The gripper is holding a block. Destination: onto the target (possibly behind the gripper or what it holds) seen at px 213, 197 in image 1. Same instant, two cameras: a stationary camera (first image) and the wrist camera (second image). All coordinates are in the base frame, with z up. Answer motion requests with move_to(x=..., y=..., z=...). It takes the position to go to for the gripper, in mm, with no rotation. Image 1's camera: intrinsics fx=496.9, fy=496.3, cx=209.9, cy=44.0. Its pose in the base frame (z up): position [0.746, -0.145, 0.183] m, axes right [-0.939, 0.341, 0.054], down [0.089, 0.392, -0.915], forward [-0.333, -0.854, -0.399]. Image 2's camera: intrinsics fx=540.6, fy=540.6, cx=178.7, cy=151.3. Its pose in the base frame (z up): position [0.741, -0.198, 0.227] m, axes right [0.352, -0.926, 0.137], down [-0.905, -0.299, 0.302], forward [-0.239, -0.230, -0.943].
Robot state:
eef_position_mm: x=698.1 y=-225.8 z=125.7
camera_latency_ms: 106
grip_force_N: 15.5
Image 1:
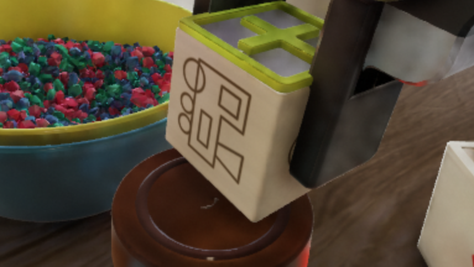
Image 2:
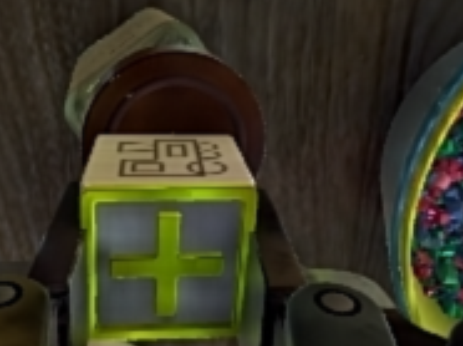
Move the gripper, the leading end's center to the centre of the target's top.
move_to(x=707.0, y=-226.7, z=115.2)
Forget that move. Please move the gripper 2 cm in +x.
move_to(x=718.1, y=-225.8, z=125.7)
